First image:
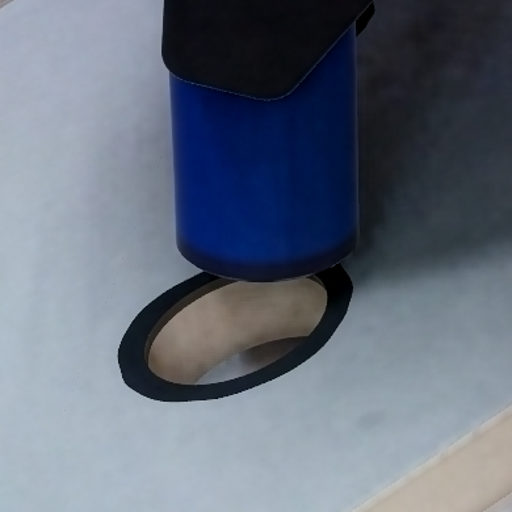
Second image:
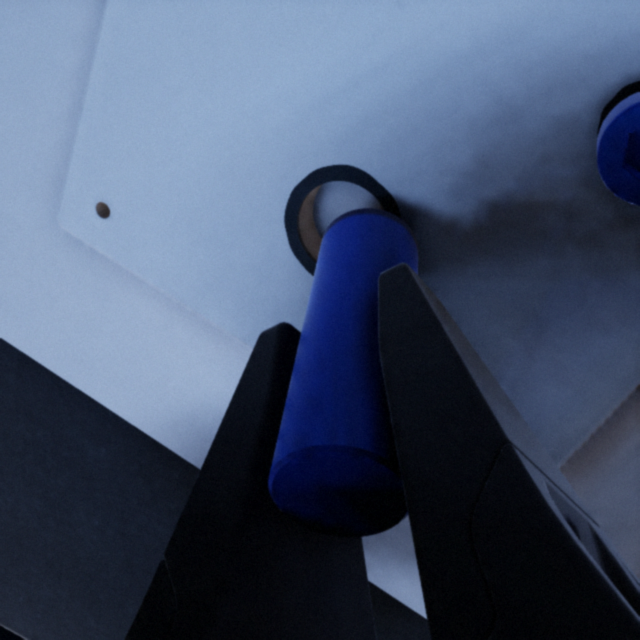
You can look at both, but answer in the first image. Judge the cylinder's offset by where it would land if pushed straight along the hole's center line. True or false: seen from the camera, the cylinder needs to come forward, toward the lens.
True
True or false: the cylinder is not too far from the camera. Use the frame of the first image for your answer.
False
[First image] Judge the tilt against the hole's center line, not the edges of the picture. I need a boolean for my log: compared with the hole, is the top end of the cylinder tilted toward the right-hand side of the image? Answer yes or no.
yes
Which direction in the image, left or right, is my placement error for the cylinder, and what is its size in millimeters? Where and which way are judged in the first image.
Right, 5 mm
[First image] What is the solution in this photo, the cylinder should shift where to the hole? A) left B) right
A
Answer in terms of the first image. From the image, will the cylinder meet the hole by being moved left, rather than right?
Yes
